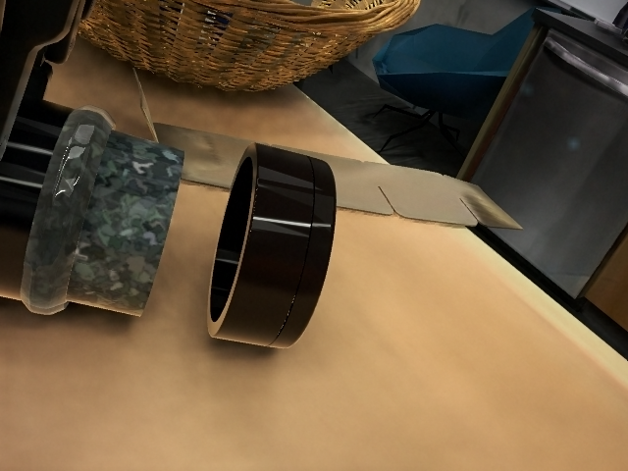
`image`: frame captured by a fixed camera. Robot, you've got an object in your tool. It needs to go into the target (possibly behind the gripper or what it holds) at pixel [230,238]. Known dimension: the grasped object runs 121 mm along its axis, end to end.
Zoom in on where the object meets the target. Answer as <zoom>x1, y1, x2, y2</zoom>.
<zoom>0, 60, 380, 440</zoom>
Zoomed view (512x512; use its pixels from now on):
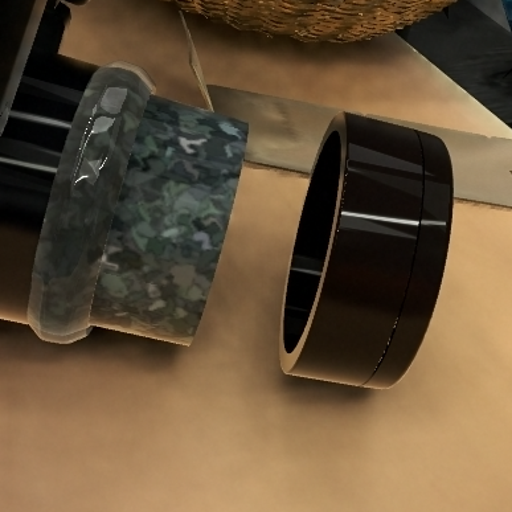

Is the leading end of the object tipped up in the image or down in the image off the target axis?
Down

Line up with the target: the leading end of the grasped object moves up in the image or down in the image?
Up

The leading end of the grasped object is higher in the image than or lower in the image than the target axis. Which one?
Lower

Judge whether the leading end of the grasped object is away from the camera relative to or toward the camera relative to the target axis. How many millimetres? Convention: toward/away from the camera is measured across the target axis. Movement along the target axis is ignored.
Toward, 2.0 mm

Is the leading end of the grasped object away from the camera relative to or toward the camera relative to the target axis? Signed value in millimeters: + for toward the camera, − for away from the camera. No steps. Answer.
2.0

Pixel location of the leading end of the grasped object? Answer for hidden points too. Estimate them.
(217, 232)

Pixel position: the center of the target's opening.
(310, 241)

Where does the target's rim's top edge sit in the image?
(333, 130)

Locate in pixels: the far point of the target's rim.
(295, 238)

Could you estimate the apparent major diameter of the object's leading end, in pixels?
231 px

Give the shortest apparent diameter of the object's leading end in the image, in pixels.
14 px

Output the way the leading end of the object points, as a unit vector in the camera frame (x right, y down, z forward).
[0.93, 0.25, 0.28]

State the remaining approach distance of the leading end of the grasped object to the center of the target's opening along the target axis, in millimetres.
16.9 mm
